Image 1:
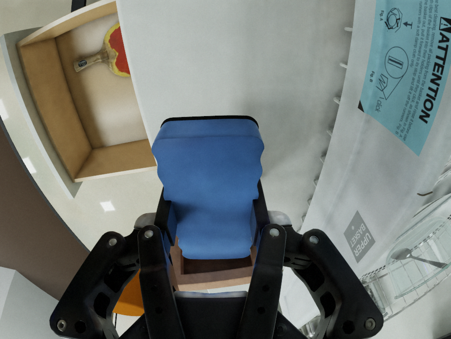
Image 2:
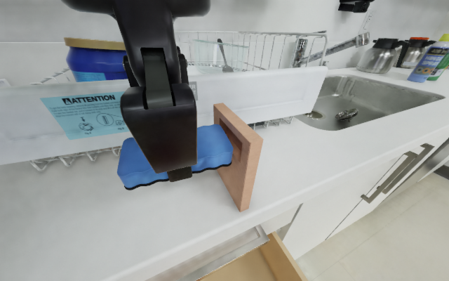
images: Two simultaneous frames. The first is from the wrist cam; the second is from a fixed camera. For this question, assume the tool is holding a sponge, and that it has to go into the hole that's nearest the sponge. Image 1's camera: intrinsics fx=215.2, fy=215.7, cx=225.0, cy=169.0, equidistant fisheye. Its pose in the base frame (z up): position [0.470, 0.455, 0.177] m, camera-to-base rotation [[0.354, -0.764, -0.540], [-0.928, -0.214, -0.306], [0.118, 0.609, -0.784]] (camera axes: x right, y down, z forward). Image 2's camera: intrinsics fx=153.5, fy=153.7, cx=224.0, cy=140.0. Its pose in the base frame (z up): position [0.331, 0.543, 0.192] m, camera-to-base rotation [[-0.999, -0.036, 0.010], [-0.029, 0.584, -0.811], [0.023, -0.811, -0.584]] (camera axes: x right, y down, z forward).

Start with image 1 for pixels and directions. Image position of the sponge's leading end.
(217,248)

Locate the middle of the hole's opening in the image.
(215,256)

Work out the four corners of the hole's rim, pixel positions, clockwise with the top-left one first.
(180,247), (248,238), (254,265), (180,275)

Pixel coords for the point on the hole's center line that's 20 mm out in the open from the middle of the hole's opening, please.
(211,243)

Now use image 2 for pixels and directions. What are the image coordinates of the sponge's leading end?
(226,142)

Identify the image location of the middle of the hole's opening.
(228,138)

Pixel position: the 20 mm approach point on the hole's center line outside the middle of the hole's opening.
(212,142)

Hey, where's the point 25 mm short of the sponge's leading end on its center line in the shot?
(205,146)

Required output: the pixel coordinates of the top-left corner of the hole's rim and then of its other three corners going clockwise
(219,117), (242,143), (240,163), (219,134)

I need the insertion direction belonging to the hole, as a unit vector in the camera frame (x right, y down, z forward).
[0.91, -0.23, 0.35]

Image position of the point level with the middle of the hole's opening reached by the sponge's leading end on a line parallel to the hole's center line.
(227,142)

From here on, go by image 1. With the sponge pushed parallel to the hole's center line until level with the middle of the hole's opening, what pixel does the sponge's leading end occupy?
(217,249)

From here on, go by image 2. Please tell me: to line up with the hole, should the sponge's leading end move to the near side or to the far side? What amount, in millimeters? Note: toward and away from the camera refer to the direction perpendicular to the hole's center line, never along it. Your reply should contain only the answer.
5.9 mm to the near side

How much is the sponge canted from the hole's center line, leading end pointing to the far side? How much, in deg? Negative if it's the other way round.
-3.5

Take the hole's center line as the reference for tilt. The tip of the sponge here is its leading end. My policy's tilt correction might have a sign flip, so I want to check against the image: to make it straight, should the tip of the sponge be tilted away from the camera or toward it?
The tip should be tilted away from the camera.

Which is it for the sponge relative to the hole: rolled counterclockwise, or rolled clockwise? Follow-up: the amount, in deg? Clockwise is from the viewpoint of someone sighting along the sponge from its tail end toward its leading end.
4.7° clockwise

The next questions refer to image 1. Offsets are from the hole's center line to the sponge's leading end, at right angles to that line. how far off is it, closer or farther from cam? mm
farther, 6.4 mm

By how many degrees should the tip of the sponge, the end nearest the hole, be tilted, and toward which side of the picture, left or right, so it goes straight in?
4.5° to the right
